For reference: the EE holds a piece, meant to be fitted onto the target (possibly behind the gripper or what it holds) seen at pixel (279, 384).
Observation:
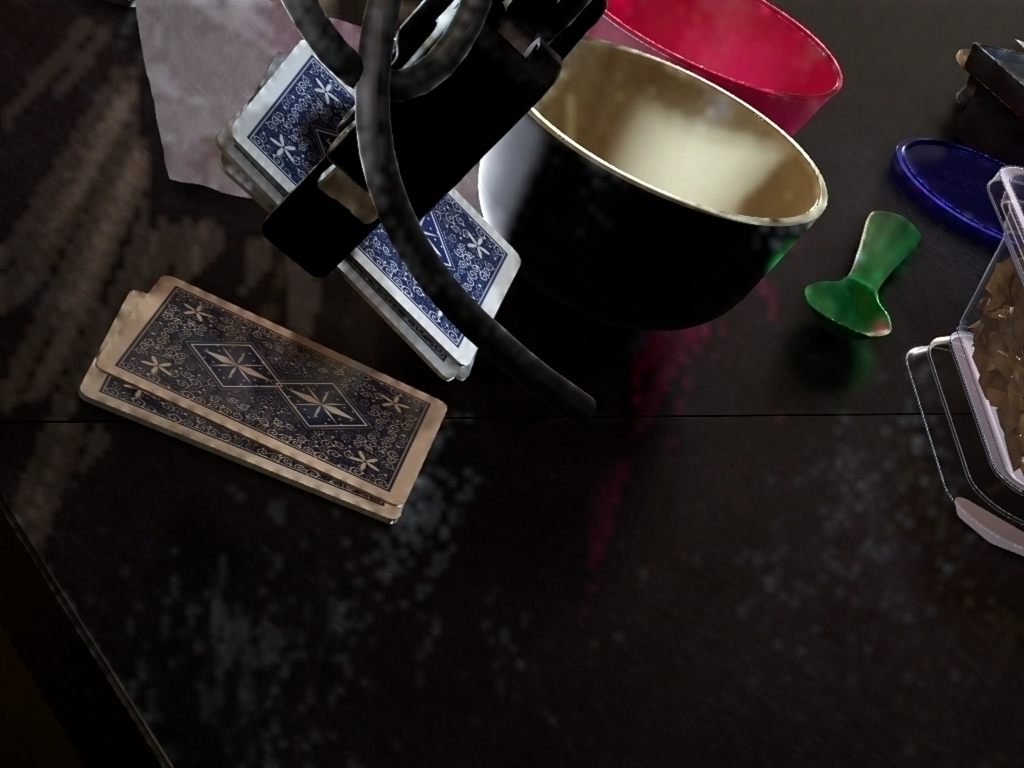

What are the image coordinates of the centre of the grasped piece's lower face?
(367, 215)
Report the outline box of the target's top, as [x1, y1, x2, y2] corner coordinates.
[90, 271, 451, 508]
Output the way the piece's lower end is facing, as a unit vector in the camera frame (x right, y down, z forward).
[-0.68, 0.51, 0.52]
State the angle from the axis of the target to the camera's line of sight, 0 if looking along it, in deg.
60.9°
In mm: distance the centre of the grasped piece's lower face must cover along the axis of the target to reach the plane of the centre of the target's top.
46.2 mm
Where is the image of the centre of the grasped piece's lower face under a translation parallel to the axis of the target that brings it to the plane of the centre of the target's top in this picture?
(308, 352)
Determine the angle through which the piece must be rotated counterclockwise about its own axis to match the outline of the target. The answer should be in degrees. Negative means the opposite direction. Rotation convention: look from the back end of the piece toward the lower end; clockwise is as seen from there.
-1.3
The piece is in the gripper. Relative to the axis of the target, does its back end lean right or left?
right
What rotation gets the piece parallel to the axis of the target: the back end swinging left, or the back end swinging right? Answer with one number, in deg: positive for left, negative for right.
22.3
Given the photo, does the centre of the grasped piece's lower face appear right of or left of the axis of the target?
right
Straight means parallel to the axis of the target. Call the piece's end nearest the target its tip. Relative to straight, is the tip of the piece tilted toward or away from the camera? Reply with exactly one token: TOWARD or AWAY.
AWAY
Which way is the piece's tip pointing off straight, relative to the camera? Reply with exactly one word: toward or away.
away
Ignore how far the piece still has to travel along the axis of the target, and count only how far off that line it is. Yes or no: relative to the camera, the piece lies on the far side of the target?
Yes
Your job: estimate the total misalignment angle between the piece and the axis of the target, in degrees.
24.3°
